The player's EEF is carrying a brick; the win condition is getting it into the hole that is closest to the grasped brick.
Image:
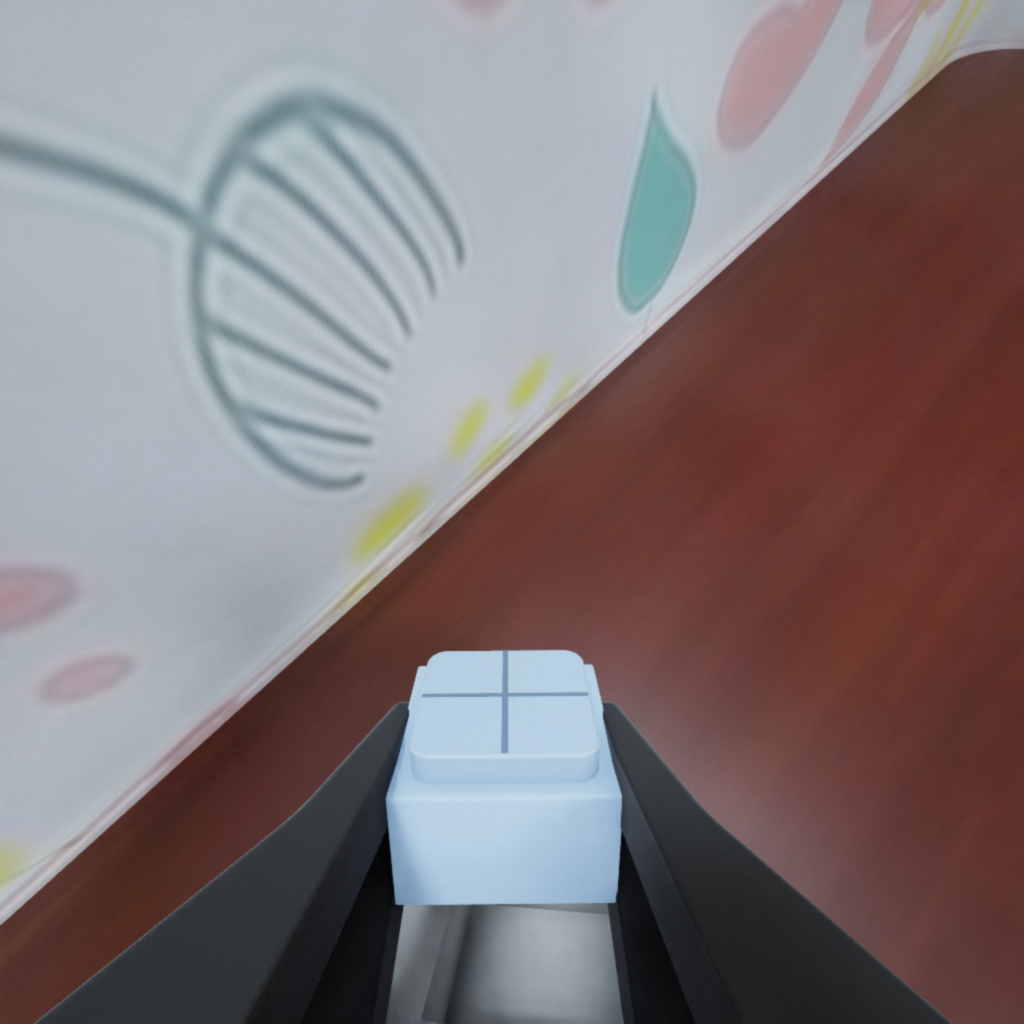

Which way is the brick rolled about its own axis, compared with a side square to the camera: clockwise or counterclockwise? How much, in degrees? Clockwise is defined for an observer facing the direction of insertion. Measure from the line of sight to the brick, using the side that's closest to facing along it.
Clockwise, 1 degree
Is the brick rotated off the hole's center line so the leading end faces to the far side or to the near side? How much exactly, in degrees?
Far side, 1 degree
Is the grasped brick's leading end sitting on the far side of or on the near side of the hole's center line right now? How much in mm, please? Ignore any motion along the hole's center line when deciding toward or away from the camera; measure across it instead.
Near side, 1.8 mm
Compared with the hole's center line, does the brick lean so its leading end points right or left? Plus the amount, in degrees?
Left, 4 degrees
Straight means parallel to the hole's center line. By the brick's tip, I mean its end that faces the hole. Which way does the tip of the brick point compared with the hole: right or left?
Left
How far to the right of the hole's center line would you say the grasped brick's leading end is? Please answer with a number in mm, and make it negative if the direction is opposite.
-2.1
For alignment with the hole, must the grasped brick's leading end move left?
No
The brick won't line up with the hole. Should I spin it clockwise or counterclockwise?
Spin it 9° clockwise.
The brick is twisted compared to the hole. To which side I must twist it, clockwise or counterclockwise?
Clockwise
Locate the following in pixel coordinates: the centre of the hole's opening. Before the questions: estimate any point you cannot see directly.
(530, 933)
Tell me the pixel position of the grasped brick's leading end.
(506, 816)
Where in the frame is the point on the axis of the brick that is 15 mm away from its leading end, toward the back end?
(505, 742)
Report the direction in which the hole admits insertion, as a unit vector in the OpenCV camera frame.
[0.08, 0.95, 0.31]
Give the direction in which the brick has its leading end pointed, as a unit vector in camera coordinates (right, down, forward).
[0.01, 0.95, 0.32]
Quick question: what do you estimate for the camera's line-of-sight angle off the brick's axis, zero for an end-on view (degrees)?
44 degrees
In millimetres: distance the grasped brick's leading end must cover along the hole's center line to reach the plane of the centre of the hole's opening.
29.7 mm
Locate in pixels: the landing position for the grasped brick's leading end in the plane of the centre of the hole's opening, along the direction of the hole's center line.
(520, 944)
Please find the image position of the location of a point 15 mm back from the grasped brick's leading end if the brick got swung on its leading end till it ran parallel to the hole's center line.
(498, 742)
